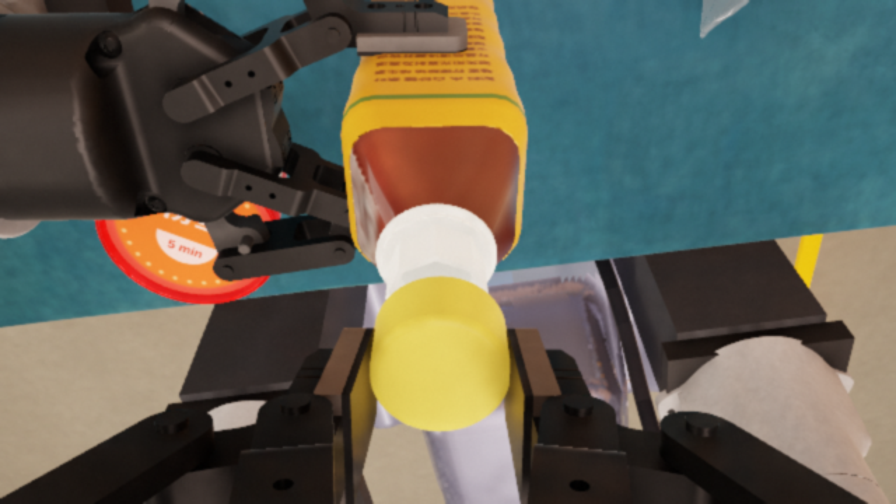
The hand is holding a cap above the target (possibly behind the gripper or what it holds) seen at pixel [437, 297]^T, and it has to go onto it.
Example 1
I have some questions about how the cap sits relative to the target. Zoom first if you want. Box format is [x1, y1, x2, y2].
[300, 250, 540, 490]
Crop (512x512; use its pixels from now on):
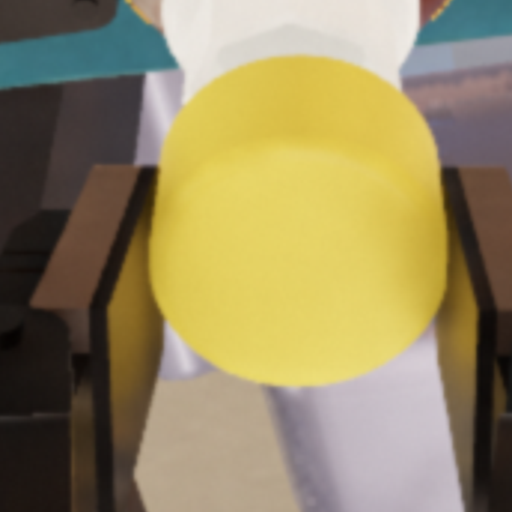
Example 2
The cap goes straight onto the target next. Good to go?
Not yet. Swing the cap's back end 9.2° away from the camera, pivoting on its leading end. Then guide it straight on.
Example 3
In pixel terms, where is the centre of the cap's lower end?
(299, 177)
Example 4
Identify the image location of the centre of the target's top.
(292, 100)
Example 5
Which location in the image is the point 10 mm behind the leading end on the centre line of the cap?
(299, 230)
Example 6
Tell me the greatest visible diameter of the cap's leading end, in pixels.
280 px
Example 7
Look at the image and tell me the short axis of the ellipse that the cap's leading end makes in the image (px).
237 px
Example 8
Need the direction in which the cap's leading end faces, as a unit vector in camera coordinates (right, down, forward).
[-0.01, -0.44, 0.90]
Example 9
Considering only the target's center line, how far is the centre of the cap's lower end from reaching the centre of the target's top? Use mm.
13.4 mm
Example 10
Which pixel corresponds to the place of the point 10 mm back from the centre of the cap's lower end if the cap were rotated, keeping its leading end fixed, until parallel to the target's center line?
(299, 242)
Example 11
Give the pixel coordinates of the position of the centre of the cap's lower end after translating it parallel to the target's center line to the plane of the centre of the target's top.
(298, 100)
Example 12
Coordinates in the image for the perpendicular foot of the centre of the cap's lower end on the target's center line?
(292, 177)
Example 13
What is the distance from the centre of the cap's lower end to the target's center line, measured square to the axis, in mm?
0.7 mm
